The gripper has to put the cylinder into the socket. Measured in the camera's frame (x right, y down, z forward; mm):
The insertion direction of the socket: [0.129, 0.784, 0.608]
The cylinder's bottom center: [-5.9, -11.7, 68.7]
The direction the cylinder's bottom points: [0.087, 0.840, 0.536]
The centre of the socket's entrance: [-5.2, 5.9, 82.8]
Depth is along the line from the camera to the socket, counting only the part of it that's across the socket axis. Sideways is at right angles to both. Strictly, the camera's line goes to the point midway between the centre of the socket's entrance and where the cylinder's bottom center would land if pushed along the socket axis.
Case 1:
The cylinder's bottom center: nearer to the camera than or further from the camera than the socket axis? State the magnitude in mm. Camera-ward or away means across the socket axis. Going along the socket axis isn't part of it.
nearer, 1 mm
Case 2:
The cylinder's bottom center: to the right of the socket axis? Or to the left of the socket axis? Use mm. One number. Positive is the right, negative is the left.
2
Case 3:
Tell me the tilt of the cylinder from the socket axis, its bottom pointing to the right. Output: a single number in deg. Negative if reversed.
-3
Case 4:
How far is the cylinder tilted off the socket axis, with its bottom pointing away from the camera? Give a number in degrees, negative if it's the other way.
-5
